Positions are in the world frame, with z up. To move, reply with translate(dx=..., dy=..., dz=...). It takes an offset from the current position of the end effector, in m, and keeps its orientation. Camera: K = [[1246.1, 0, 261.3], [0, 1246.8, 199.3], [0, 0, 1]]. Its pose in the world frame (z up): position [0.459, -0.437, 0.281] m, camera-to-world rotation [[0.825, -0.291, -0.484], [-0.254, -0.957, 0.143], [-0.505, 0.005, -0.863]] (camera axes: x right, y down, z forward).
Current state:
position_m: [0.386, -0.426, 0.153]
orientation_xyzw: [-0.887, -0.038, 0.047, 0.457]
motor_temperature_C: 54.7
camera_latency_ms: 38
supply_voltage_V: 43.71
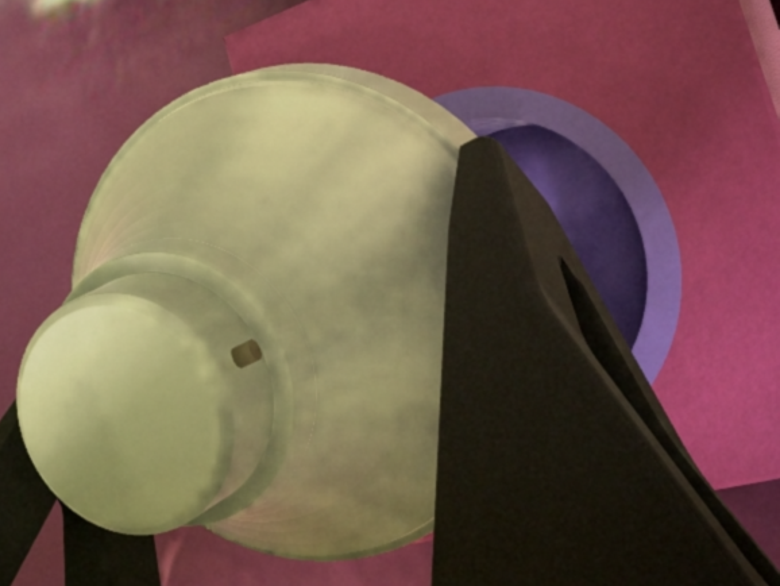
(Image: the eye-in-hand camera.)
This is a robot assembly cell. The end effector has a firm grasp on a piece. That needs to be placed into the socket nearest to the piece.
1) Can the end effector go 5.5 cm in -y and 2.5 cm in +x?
translate(dx=0.025, dy=-0.055, dz=0.000)
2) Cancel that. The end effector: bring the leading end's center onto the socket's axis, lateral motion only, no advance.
translate(dx=-0.011, dy=0.002, dz=0.000)
